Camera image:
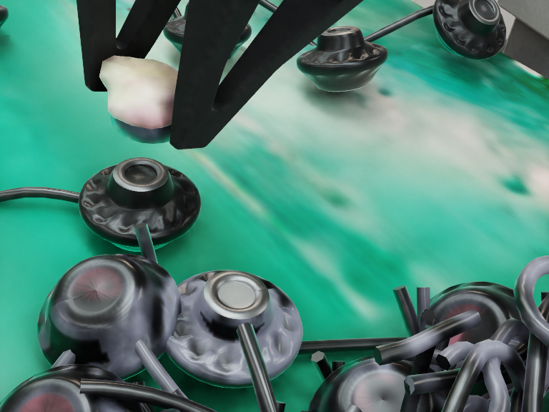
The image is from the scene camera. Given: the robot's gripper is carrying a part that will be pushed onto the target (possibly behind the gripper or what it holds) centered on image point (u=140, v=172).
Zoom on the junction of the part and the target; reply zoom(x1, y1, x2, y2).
zoom(60, 30, 260, 230)
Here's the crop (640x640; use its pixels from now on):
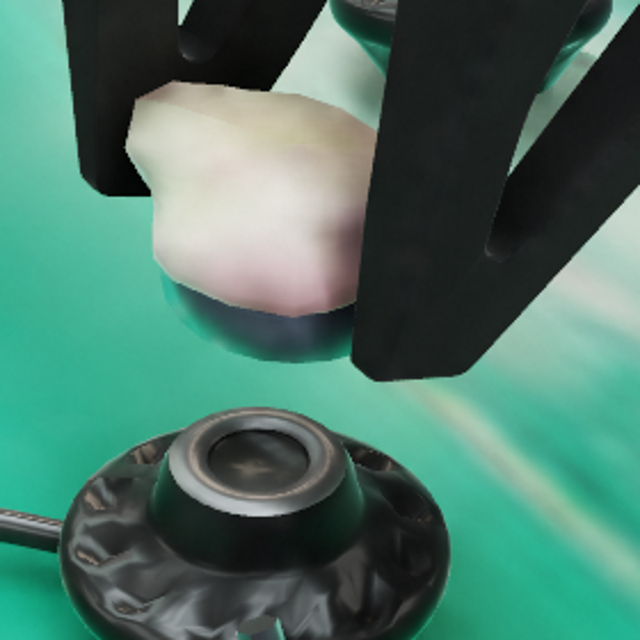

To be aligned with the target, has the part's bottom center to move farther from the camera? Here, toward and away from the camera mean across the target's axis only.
No

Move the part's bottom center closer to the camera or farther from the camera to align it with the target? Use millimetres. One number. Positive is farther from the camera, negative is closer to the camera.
-2.8

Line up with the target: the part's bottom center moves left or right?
Left

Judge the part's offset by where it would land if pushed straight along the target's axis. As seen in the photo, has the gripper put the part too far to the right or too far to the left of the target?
It has put it too far to the right.

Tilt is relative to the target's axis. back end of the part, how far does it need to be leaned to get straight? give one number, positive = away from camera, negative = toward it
+4.8°
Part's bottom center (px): x=291, y=279
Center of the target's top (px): x=258, y=455
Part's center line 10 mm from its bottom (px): x=293, y=197
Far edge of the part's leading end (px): x=292, y=201
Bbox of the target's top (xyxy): [165, 400, 350, 513]
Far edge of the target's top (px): x=260, y=399
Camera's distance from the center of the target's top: 25.1 cm
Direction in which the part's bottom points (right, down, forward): [-0.13, 0.70, 0.70]
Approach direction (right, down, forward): [-0.12, 0.76, 0.64]
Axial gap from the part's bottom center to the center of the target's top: 19.8 mm
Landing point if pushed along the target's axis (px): x=288, y=439
